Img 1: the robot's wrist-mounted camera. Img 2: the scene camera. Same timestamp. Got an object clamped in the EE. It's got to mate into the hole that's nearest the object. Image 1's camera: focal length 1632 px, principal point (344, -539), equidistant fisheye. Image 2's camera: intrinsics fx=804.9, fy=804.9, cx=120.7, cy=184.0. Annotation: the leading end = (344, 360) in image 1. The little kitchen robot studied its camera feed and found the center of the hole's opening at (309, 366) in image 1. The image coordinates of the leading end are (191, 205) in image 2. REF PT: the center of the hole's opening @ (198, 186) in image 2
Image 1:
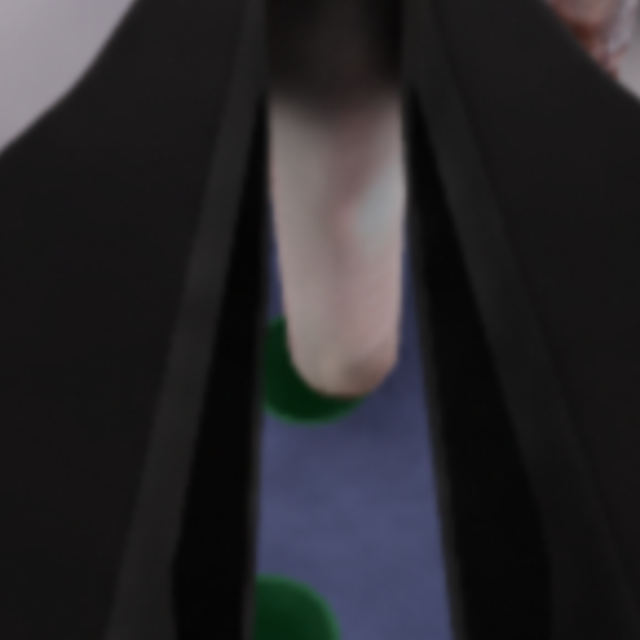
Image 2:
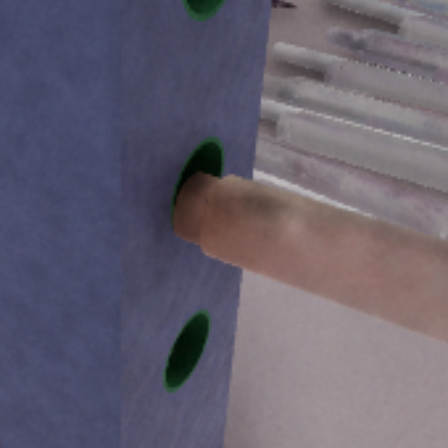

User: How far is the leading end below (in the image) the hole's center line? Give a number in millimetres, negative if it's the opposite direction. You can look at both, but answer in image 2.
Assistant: 2.7

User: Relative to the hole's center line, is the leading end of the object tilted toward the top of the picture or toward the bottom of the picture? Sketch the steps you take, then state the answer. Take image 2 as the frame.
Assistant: Leading end at (191, 205)
30 mm back along its center line: (418, 282)
If it were straight, that would be at (417, 294)
The difference has a component of 12.3 px toward the top of the picture
At about 8.85 px/mm, that's 12.3 / 8.85 = 1.4 mm
Its back end leans asin(1.4 / 30) = 3° that way, so its leading end points toward the bottom of the picture
Answer: Down

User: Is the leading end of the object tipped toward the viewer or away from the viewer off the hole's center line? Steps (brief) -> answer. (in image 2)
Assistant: Leading end at (191, 205)
30 mm back along its center line: (418, 282)
If it were straight, that would be at (417, 294)
The difference has a component of 2.1 px toward the viewer
At about 1.27 px/mm, that's 2.1 / 1.27 = 1.7 mm
Its back end leans asin(1.7 / 30) = 3° that way, so its leading end points away from the viewer
Answer: Away

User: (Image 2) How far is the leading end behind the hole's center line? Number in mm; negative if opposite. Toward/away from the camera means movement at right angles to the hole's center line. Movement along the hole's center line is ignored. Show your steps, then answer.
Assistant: Image 2: leading end at (191, 205), hole at (198, 186)
Image 1: leading end at (344, 360), hole at (309, 366)
Let g be the gap along the axis, d the offset away from image 2's camera, and s the offset downward in image 2
s ≈ 2.7 mm
In image 2 it looks 0.1 mm out along the axis: 0.91 g + 0.4 d - 0.01 s = 0.1
In image 1 it looks 3.6 mm across the axis (right is positive): -0.64 d + 0.77 s = 3.6
Solving: g = 1.2 mm, d = -2.4 mm
Answer: -2.4

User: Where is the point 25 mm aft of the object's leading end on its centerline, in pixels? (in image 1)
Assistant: (341, 266)

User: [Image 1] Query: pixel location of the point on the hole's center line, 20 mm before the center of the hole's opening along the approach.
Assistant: (302, 282)

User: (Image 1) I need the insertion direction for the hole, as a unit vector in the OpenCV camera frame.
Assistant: [0.02, 0.83, 0.55]

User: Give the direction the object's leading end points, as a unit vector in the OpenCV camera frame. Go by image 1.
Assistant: [0.01, 0.79, 0.61]

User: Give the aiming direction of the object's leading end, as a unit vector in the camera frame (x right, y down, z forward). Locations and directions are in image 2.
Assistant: [-0.80, -0.27, 0.53]

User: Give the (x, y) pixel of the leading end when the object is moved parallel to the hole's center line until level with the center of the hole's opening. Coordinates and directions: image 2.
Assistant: (184, 202)

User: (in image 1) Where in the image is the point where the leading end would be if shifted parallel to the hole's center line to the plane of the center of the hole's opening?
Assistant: (344, 364)
